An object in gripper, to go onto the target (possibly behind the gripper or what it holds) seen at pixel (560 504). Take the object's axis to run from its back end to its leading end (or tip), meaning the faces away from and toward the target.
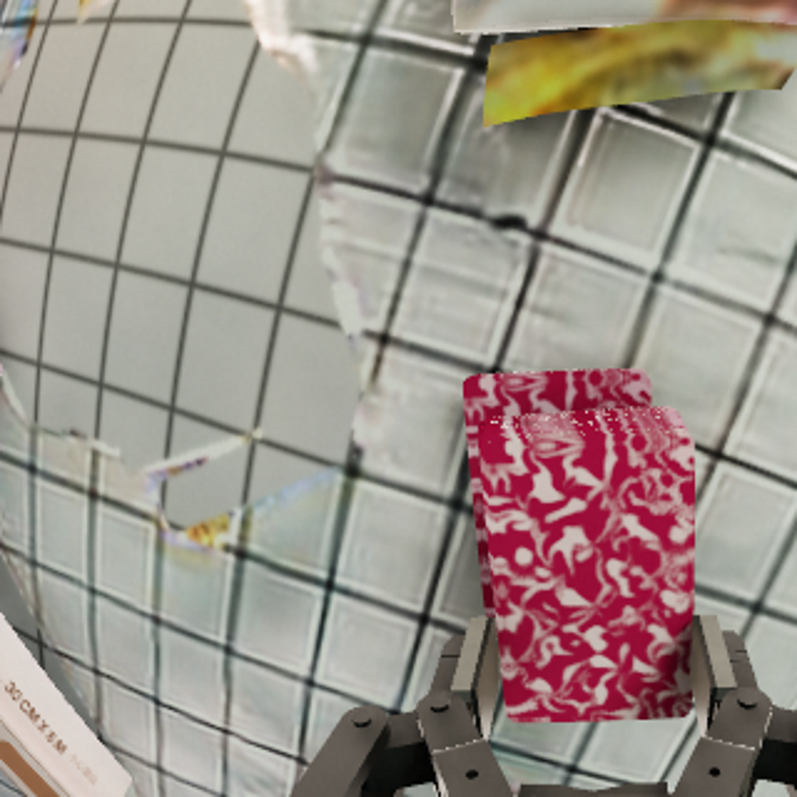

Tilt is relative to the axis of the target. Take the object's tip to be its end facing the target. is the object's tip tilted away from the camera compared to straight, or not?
yes
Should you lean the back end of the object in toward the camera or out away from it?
away
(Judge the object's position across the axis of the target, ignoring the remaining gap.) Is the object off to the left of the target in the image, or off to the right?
It's off to the right.
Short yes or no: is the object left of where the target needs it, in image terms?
No
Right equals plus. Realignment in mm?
-10.4 mm
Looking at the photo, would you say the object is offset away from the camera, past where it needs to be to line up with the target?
Yes
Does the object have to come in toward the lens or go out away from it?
in
